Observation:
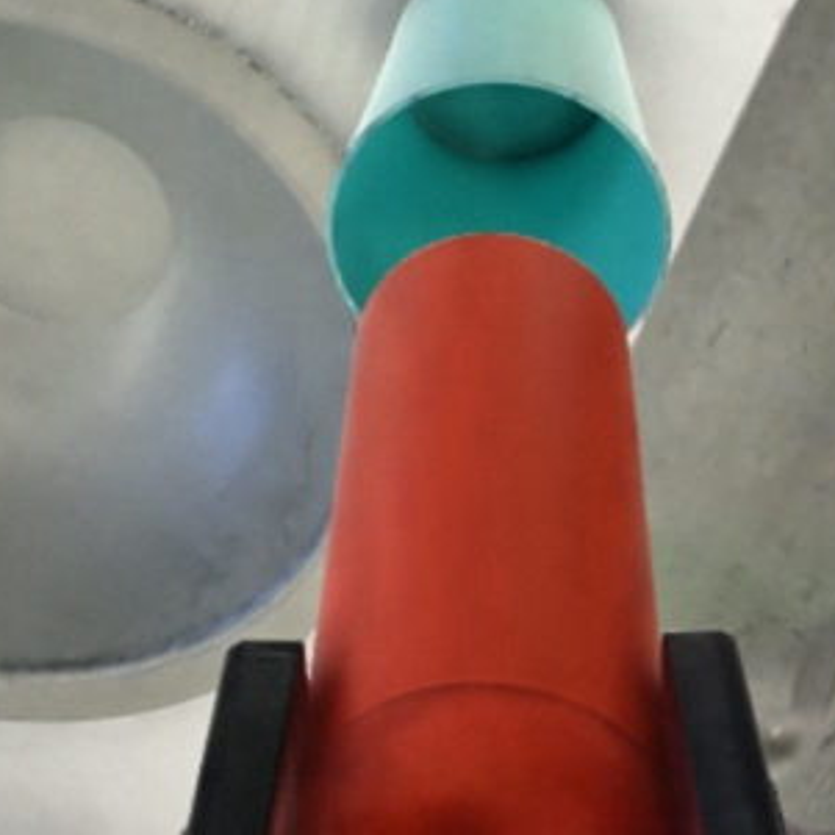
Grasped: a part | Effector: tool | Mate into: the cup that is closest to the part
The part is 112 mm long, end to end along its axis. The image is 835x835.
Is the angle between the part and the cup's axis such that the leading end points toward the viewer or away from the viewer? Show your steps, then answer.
If it were straight, the part would be seen about 30° from end-on
It's seen about 32° from end-on
Its rear end leans 32 - 30 = 2° away from the viewer, so its leading end points toward the viewer
Answer: toward

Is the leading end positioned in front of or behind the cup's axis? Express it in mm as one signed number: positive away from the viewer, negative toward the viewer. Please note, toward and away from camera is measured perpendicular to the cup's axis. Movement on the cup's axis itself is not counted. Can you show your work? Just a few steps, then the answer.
Leading end at (491, 346), cup at (497, 236)
Gap along the axis ≈ 32.7 mm
Pushed straight in, it lands at (497, 229)
Its miss has a component of 6.7 px toward the viewer
Scale that way ≈ 6.33 px/mm
Offset = 6.7 / 6.33 = 1.1 mm
Answer: -1.1
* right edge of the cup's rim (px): (664, 245)
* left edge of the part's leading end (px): (357, 339)
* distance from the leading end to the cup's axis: 1.1 mm
